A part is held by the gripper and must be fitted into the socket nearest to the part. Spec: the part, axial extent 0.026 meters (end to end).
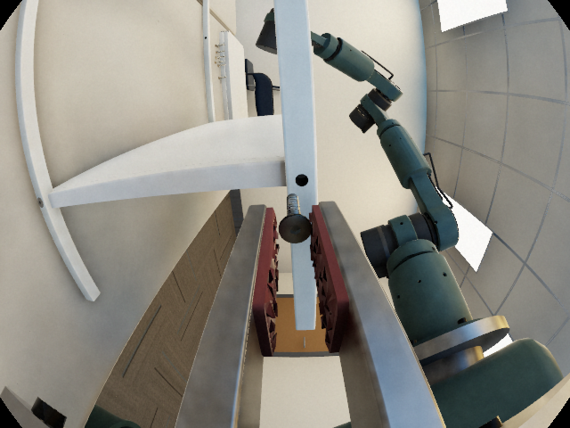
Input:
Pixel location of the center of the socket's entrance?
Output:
(301, 180)

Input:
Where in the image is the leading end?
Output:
(292, 198)

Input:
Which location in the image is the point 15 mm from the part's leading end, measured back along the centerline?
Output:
(293, 214)

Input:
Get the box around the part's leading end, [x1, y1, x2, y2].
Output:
[286, 193, 298, 204]

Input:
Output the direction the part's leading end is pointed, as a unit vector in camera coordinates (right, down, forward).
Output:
[-0.01, -0.43, 0.90]

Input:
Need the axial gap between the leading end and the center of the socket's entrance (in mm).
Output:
21

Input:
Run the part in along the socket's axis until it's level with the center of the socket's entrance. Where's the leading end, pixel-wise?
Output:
(293, 181)

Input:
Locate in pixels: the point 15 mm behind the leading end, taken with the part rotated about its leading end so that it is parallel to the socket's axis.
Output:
(291, 215)

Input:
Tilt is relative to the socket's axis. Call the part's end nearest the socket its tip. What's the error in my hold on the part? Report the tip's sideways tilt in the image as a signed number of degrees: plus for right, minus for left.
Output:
-3°

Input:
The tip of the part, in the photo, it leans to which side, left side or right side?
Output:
left

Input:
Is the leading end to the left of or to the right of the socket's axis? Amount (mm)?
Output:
4 mm left

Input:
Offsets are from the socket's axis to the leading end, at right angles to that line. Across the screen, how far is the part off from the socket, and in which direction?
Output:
4 mm to the left

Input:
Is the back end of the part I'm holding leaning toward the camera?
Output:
Yes.
